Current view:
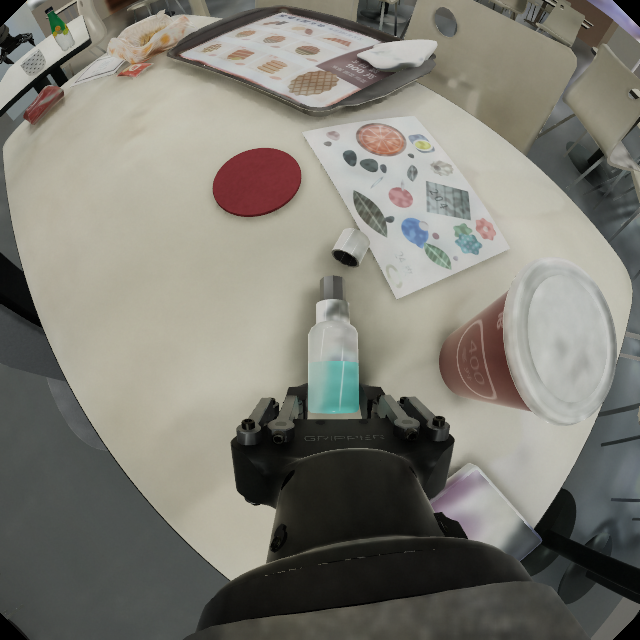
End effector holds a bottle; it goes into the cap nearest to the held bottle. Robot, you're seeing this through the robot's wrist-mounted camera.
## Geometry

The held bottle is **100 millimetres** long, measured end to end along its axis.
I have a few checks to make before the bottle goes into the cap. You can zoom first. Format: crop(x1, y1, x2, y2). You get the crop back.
crop(260, 230, 410, 380)
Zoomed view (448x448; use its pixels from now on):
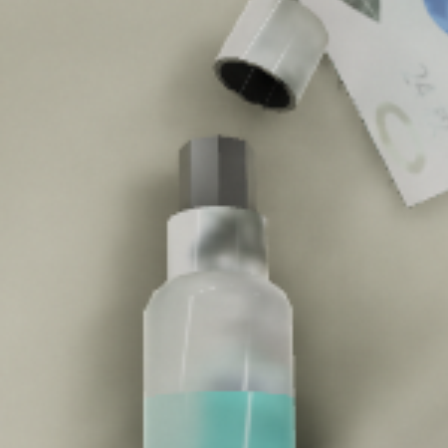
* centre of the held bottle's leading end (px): [216, 150]
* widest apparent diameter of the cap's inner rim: 79 px
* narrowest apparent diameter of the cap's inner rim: 32 px
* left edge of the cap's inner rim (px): [219, 66]
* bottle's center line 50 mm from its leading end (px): [218, 340]
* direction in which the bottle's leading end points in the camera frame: [0.00, -0.97, 0.26]
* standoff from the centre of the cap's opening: 21.4 mm
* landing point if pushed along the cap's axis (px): [252, 84]
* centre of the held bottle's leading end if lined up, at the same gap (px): [219, 151]

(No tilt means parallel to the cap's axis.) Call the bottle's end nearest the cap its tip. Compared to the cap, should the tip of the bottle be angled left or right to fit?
Right.

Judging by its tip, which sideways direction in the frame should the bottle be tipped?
Right

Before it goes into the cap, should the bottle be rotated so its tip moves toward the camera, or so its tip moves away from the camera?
It should be rotated so its tip moves toward the camera.
